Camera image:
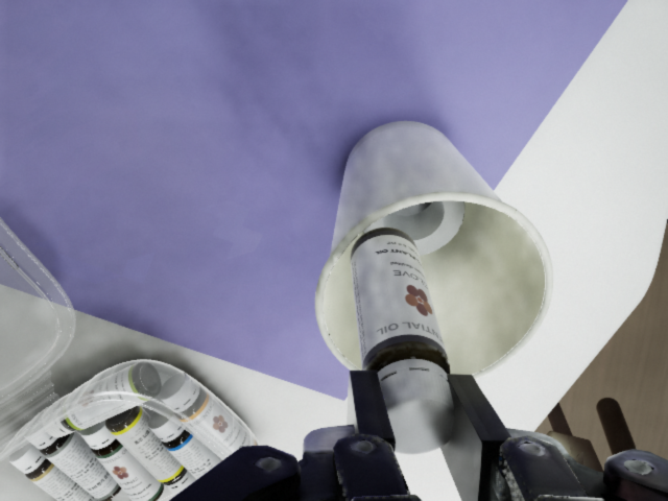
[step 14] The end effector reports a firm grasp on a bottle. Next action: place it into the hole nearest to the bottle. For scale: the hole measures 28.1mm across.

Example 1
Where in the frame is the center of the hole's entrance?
(412, 213)
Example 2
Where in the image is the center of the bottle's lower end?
(383, 253)
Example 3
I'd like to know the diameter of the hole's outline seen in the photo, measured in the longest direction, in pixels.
64 px
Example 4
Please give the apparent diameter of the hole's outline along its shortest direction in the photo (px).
54 px
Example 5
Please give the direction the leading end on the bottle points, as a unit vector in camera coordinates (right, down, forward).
[-0.04, -0.56, 0.83]
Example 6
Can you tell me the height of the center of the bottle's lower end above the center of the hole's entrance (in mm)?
56.1 mm
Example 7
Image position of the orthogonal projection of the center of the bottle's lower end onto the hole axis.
(429, 289)
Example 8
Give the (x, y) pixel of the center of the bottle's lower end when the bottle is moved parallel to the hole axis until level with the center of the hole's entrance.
(373, 181)
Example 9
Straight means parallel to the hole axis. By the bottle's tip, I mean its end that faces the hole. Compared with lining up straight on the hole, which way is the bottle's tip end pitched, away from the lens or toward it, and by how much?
Toward the lens, 2°
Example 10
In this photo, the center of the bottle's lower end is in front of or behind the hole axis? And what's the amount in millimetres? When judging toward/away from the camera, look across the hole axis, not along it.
In front, 19.4 mm
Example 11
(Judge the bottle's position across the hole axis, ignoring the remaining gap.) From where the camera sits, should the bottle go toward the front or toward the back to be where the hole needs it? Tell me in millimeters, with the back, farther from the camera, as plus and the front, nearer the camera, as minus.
+19.4 mm
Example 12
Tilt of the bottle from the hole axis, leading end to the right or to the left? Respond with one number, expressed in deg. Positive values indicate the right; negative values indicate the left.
-2
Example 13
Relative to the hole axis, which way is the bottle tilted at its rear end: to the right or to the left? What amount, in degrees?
Right, 2°
